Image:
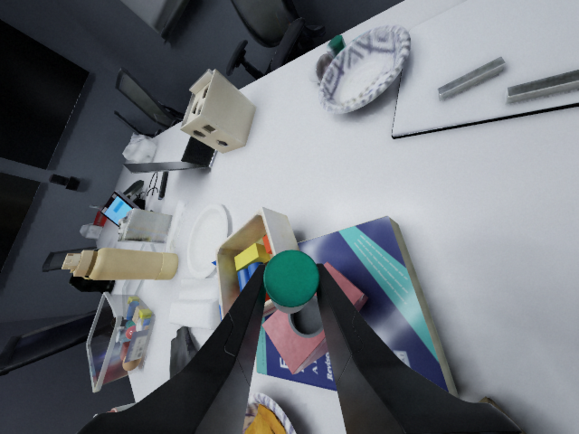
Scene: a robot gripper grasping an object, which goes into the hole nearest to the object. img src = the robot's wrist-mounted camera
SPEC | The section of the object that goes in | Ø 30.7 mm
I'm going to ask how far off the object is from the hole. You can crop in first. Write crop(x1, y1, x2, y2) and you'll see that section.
crop(230, 220, 360, 350)
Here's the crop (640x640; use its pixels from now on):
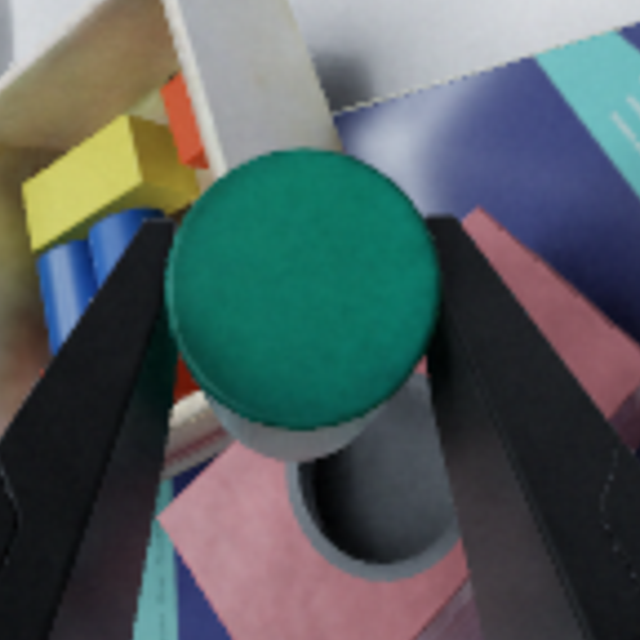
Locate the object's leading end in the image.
x=295, y=358
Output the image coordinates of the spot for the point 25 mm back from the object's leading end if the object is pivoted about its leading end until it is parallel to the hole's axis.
x=260, y=307
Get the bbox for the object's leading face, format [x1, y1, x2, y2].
[203, 265, 387, 462]
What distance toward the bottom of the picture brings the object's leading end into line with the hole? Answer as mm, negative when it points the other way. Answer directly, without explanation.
9.3
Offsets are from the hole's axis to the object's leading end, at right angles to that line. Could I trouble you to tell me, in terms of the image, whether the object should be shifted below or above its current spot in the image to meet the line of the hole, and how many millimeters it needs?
Below, 9.3 mm
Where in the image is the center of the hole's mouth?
x=380, y=465
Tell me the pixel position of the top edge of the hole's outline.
x=375, y=376
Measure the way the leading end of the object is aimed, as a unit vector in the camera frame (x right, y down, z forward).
[0.00, 0.53, 0.85]
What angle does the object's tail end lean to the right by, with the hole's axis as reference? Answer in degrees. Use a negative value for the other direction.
12
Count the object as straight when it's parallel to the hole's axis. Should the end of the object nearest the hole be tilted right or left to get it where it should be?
right
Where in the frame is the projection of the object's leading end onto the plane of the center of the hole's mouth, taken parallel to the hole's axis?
x=334, y=414
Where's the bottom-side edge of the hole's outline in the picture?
x=385, y=565
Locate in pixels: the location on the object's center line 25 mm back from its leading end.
x=295, y=327
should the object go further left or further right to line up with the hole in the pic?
further right
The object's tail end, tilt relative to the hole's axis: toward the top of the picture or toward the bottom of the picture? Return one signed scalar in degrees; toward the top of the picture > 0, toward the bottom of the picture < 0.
-7
